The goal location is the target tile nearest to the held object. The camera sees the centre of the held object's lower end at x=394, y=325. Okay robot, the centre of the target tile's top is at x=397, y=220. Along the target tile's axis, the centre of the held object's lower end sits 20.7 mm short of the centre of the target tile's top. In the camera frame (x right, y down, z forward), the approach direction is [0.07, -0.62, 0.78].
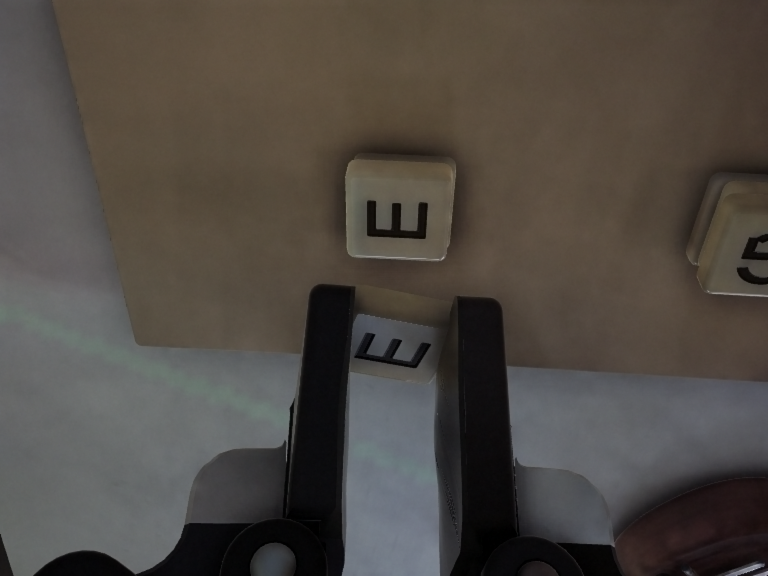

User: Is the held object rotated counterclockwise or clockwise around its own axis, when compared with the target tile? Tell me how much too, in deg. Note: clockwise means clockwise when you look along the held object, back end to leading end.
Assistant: Clockwise, 16°
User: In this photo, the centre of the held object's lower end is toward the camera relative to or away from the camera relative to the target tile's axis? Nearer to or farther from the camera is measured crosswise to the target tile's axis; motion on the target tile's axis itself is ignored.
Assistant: Away
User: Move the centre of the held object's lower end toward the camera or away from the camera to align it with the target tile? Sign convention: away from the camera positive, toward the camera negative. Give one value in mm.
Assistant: -8
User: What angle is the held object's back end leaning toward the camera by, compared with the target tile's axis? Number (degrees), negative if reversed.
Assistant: -14
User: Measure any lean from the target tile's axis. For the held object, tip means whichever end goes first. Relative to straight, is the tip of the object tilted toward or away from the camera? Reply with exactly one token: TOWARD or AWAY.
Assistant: TOWARD
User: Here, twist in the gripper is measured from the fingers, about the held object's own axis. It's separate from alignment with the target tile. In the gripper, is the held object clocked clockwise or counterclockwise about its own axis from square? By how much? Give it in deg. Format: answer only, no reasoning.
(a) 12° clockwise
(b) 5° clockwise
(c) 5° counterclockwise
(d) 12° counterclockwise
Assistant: a
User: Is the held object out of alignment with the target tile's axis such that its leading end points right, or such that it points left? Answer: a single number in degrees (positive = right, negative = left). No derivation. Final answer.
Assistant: -3
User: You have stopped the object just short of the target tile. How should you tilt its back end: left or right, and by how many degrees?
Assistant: Left, 3°
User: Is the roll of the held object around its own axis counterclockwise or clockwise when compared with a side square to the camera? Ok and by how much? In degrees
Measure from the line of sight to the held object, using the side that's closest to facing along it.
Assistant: Clockwise, 16°
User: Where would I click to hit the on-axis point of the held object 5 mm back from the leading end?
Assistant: x=394, y=350
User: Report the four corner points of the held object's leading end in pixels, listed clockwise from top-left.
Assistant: x=354, y=281, x=468, y=304, x=429, y=363, x=326, y=345
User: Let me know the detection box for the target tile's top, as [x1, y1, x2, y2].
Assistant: [344, 171, 453, 264]
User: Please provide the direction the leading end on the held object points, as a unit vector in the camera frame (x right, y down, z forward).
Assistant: [0.03, -0.79, 0.61]
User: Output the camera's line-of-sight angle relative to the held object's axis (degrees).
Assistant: 55°
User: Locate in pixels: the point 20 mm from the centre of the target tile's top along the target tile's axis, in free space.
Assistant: x=391, y=287
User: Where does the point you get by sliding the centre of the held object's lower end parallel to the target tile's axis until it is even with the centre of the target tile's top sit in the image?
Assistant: x=400, y=254
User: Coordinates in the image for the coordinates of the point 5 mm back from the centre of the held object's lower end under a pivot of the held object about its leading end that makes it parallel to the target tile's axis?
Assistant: x=393, y=345
